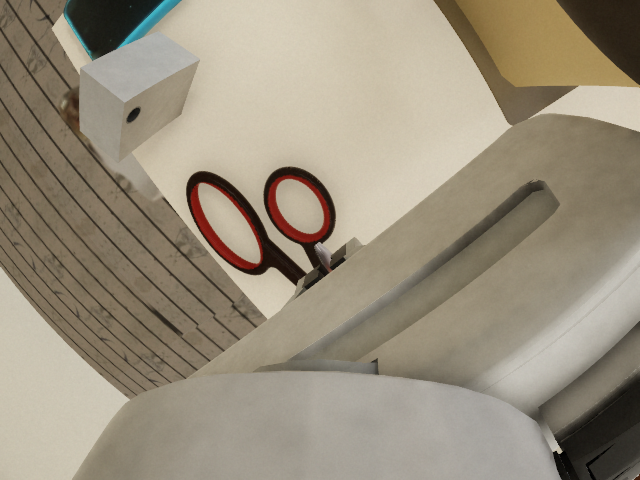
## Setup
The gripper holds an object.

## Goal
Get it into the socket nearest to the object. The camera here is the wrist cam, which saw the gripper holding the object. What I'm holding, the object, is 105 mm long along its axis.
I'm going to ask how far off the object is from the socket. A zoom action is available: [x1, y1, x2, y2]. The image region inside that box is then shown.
[70, 20, 410, 360]
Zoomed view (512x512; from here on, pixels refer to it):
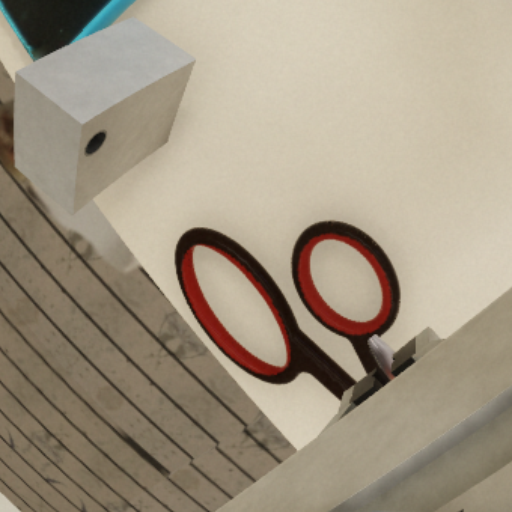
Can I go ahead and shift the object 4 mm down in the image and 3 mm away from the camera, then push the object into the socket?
No. Tilt the object's tail end 14° up in the image and 14° away from the camera, pivoting on its leading end. Then make that move, and slide it straight in.
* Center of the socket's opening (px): (95, 143)
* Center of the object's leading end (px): (371, 337)
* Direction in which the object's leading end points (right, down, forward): [-0.62, -0.78, 0.06]
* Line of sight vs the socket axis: 63°
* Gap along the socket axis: 116 mm
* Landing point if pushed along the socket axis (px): (101, 130)
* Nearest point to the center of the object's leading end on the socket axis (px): (361, 347)
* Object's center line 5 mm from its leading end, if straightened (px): (382, 346)
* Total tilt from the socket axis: 20°
